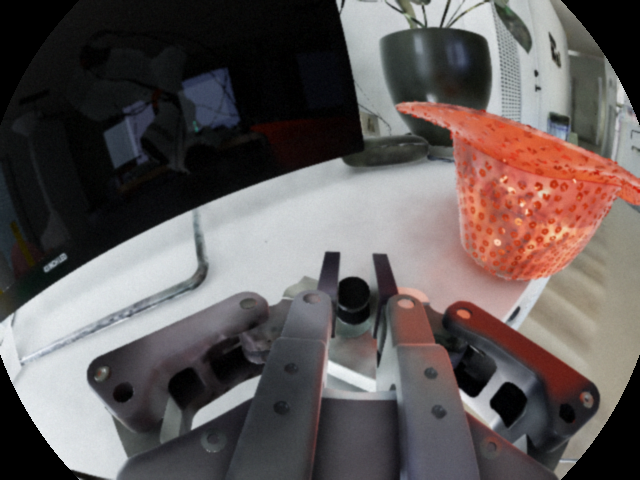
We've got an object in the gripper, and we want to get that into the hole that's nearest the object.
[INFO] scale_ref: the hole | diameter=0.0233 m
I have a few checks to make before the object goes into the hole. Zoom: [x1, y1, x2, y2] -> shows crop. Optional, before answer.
[290, 250, 390, 350]
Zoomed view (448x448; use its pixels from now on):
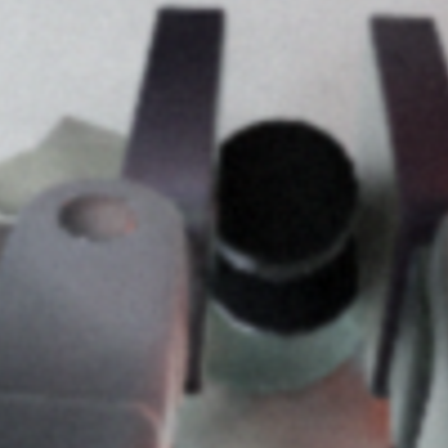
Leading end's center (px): x=284, y=260
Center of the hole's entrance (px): x=269, y=308
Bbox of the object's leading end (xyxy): [201, 184, 368, 339]
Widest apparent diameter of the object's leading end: 168 px
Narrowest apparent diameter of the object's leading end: 155 px
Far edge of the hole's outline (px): x=260, y=233
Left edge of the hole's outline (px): x=170, y=320
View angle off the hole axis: 35.8°
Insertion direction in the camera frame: [0.18, 0.81, 0.56]
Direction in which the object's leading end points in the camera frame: [0.15, 0.59, 0.79]
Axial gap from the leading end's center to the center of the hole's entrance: 3.8 mm
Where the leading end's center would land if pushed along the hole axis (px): x=287, y=279
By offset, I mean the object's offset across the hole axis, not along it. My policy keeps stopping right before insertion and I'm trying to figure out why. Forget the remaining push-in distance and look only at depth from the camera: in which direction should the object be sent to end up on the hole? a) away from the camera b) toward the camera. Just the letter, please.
b
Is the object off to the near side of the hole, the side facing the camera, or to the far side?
far
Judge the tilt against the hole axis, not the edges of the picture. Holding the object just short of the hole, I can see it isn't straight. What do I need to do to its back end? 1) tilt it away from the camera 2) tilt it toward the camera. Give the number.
1
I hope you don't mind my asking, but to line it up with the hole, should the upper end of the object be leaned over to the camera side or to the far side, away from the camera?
Far side
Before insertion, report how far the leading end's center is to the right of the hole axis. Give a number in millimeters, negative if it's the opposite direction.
2.5
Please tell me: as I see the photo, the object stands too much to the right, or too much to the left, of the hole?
Too much to the right
